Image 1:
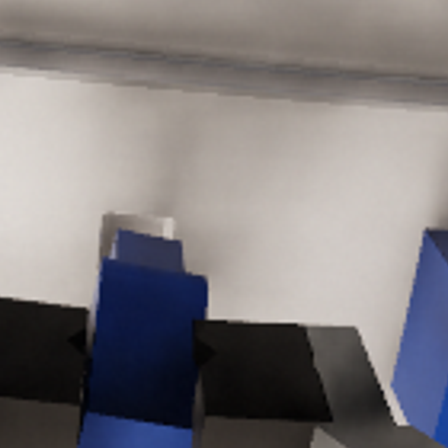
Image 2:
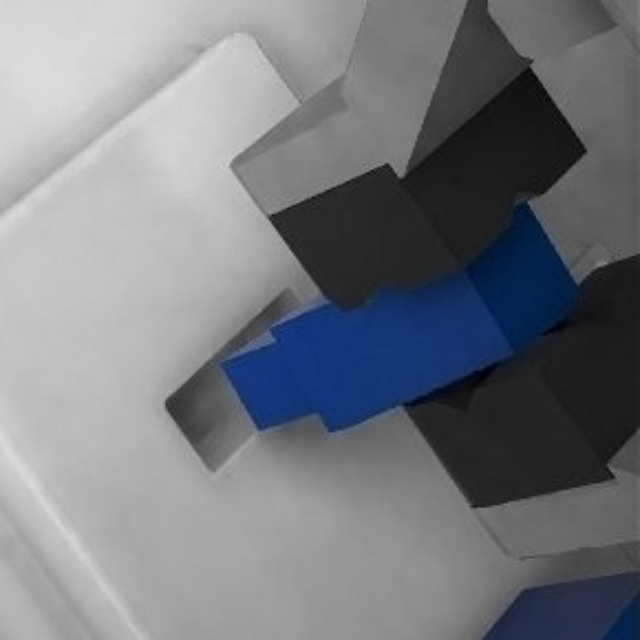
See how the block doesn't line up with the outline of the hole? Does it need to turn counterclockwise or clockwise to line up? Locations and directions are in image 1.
counterclockwise
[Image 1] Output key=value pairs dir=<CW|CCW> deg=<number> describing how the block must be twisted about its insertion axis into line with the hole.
dir=CCW deg=7
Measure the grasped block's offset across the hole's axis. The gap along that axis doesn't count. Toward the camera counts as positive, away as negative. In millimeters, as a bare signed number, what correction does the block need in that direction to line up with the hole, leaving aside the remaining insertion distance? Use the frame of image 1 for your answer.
-1.6
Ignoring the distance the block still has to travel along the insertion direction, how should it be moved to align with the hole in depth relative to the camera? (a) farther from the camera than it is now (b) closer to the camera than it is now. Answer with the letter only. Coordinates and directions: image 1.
a
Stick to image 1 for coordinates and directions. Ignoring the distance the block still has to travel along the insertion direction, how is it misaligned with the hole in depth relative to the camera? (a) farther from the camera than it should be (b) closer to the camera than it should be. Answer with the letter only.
b
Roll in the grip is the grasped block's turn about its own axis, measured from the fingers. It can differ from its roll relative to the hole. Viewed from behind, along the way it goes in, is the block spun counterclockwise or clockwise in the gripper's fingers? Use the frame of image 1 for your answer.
clockwise
